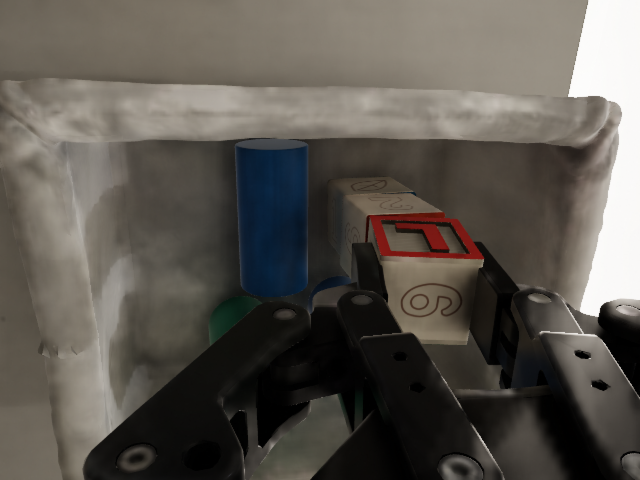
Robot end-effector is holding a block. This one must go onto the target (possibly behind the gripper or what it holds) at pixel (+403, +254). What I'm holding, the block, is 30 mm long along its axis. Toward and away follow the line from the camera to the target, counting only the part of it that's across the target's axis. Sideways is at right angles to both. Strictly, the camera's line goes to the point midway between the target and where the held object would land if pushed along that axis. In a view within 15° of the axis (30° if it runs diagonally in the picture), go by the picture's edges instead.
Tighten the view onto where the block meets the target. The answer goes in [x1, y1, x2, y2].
[320, 160, 490, 330]
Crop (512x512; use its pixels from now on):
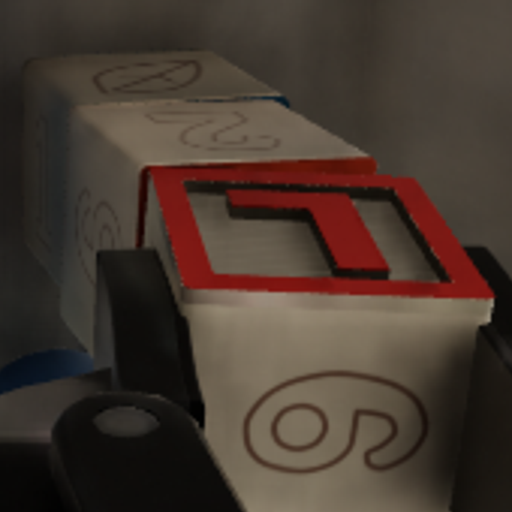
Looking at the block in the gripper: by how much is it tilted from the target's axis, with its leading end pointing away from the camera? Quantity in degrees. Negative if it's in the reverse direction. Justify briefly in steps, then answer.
Leading end at (266, 290)
20 mm back along its center line: (298, 379)
If it were straight, that would be at (342, 359)
The difference has a component of 14.7 px toward the camera
At about 8.28 px/mm, that's 14.7 / 8.28 = 1.8 mm
Its tail end leans asin(1.8 / 20) = 5° that way, so its leading end points away from the camera
Answer: +5
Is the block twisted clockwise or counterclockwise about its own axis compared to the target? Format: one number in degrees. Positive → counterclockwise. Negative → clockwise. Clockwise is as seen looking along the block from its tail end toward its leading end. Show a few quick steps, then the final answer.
Across its leading end, its midline runs from (137, 286) to (394, 295)
Matched to the target, that would run from (137, 286) to (394, 295)
So it's rolled about 0°
Answer: 0
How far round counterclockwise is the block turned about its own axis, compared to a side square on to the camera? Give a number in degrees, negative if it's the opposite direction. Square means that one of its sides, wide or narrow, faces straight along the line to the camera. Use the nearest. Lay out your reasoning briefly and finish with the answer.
Across its leading end, its midline runs from (137, 286) to (394, 295)
Square to the camera, that would run from (144, 333) to (390, 247)
So it's rolled about 24° clockwise
Answer: -24
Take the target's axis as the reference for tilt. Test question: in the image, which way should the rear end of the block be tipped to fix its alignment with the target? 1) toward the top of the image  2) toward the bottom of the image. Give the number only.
1
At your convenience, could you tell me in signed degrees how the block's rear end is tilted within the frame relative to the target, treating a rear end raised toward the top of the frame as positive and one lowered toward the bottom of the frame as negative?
-13°
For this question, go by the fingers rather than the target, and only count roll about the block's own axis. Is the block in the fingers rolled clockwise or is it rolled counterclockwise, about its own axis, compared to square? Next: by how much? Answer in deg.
3 degrees clockwise
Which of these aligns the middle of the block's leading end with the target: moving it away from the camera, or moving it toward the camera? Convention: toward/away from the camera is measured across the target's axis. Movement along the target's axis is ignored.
Away
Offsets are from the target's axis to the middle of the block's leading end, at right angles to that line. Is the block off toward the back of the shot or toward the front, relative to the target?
Toward the front
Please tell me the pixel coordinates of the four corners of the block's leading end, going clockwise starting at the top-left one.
(148, 165), (414, 175), (375, 407), (127, 399)
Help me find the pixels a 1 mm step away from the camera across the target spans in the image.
7.4
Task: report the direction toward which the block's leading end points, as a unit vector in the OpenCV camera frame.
[-0.01, -0.42, 0.91]
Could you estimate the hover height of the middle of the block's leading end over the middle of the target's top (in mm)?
6.6
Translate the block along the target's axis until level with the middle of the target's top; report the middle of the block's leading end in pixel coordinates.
(244, 271)
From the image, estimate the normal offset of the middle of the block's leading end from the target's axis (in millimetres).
1.9
